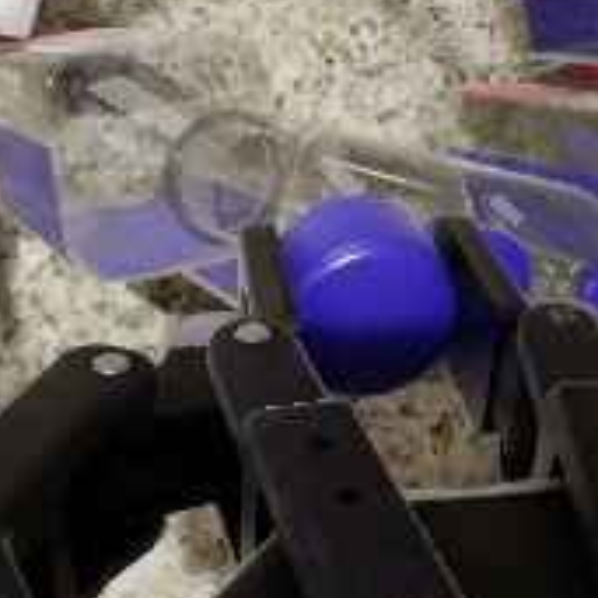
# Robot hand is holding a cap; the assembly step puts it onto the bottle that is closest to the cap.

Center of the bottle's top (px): (267, 192)
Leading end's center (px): (351, 274)
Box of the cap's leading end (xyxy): [266, 194, 433, 347]
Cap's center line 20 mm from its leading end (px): (373, 328)
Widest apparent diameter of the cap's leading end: 170 px
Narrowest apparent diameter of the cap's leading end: 149 px
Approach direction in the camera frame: [-0.40, -0.20, 0.89]
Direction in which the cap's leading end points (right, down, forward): [-0.05, -0.40, 0.92]
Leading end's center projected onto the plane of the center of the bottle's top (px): (261, 233)

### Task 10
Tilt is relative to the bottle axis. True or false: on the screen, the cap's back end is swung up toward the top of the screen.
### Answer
False

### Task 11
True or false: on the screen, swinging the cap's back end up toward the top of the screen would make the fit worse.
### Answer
False

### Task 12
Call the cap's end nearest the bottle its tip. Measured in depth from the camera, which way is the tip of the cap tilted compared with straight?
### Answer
Away from the camera

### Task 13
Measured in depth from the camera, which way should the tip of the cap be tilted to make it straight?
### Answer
Toward the camera
